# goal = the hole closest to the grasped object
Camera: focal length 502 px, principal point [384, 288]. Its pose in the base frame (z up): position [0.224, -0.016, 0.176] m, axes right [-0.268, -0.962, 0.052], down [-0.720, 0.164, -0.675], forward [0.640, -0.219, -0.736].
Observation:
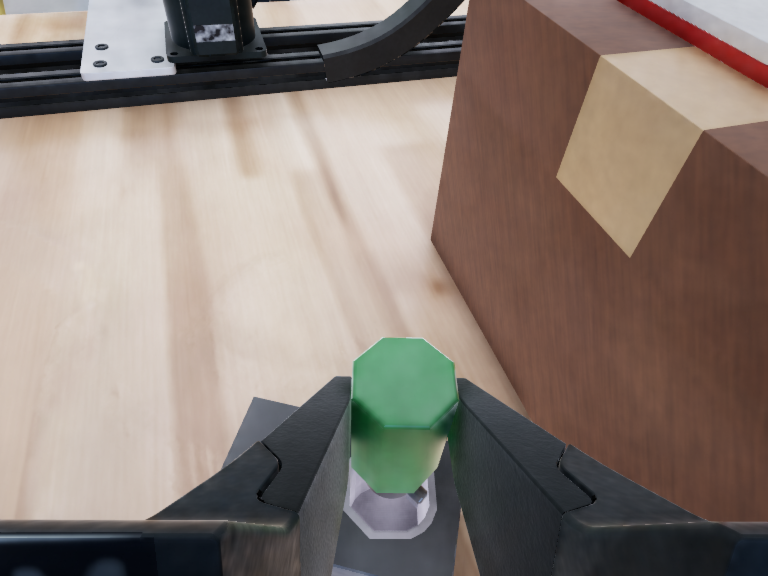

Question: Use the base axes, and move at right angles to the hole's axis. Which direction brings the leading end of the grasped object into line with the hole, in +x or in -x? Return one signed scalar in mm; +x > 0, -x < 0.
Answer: -1
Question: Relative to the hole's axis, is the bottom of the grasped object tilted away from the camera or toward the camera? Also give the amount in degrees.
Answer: 1 deg away
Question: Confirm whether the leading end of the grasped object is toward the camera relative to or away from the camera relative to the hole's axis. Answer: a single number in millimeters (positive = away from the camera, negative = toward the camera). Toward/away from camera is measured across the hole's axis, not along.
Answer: 1
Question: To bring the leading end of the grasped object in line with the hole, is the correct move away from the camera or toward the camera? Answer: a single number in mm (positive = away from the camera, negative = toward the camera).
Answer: -1
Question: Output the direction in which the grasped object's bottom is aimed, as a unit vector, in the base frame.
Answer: [0.02, -0.01, -1.00]
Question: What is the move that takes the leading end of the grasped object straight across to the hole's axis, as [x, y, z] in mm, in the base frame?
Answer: [-1.4, 0.3, 0.0]
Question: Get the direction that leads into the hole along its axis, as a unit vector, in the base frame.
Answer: [0.00, 0.00, -1.00]
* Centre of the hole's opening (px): [389, 489]
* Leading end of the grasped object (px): [390, 473]
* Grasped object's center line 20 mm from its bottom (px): [395, 439]
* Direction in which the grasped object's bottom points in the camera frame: [-0.05, 0.66, 0.75]
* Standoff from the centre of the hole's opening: 7 mm
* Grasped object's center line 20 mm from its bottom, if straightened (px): [395, 438]
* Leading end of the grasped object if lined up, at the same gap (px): [390, 479]
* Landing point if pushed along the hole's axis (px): [388, 483]
